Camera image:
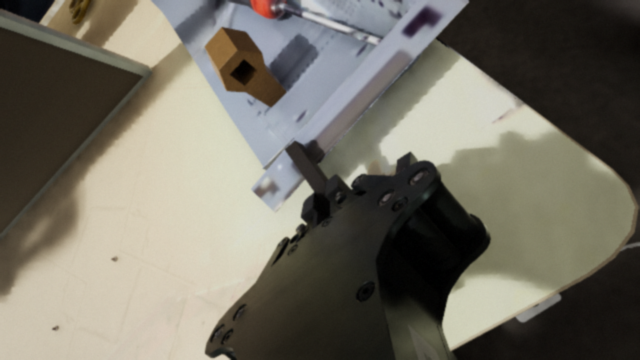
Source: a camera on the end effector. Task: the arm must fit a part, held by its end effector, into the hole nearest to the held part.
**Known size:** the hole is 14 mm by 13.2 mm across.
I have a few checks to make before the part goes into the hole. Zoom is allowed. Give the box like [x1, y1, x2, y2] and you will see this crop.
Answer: [200, 40, 370, 210]
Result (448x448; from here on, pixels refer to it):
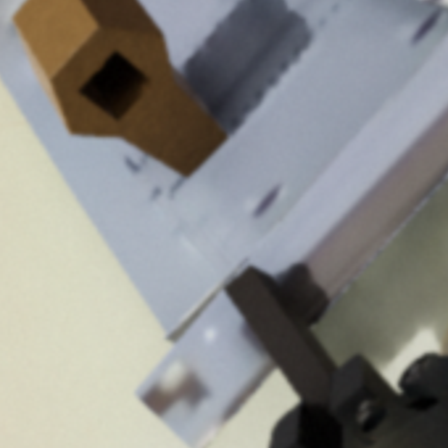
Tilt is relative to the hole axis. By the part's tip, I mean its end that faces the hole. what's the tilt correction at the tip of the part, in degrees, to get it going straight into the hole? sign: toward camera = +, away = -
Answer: -9°
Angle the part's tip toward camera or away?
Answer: away
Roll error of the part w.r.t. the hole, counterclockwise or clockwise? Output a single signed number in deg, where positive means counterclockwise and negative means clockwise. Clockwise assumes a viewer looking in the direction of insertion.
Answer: 0
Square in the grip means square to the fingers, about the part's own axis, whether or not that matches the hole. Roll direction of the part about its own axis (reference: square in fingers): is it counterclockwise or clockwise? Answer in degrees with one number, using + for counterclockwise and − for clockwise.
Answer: -1
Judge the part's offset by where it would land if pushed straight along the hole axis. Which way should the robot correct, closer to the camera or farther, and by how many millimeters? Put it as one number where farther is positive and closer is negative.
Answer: -3.6 mm
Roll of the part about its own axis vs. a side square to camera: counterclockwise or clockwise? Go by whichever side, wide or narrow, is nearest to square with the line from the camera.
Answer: Counterclockwise
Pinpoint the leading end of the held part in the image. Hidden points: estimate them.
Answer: (246, 280)
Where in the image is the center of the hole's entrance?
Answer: (116, 86)
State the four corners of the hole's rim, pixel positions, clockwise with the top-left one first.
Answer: (115, 50), (154, 82), (118, 121), (77, 91)
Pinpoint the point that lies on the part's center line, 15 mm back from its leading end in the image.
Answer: (284, 336)
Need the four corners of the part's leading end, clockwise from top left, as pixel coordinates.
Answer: (222, 288), (249, 263), (269, 272), (242, 296)
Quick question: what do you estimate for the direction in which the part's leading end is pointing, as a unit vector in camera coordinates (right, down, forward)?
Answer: [-0.54, -0.78, 0.32]
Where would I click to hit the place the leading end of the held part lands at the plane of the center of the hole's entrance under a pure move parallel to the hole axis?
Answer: (124, 97)
